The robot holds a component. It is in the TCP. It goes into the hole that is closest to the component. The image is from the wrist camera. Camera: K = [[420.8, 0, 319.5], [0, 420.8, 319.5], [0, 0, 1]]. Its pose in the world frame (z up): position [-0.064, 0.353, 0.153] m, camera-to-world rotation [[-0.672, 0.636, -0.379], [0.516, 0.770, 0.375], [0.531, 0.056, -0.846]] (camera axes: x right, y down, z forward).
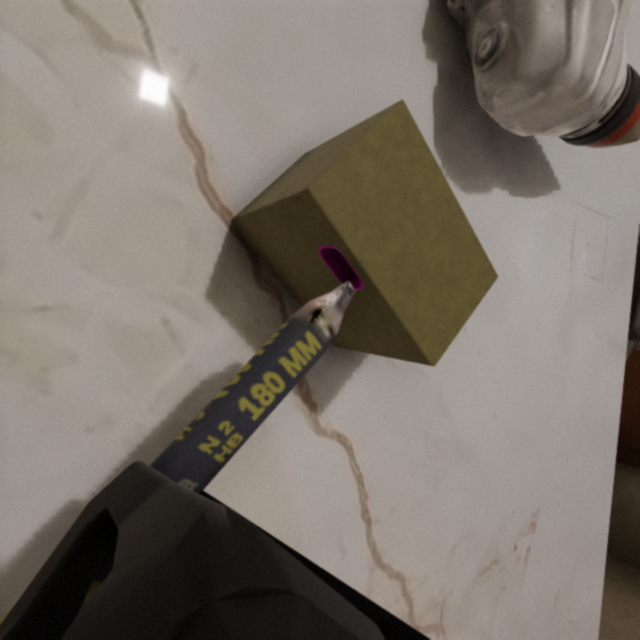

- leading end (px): [351, 286]
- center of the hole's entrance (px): [341, 268]
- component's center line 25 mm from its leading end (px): [292, 351]
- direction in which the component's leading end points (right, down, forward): [0.64, -0.70, 0.32]
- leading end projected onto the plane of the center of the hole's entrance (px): [365, 270]
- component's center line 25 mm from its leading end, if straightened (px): [293, 352]
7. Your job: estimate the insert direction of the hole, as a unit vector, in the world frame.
[-1.00, -0.09, 0.00]
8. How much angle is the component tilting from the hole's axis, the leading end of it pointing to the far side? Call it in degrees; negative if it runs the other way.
-1
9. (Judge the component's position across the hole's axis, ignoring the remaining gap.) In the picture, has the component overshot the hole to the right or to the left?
It has overshot to the right.
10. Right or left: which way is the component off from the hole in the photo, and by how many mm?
Right, 5.7 mm
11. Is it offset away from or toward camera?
Toward
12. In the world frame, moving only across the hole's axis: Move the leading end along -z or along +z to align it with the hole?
-z
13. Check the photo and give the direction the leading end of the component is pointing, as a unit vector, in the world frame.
[-1.00, -0.09, 0.03]
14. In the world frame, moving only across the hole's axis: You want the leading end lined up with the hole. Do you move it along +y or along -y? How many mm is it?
1.4 mm -y
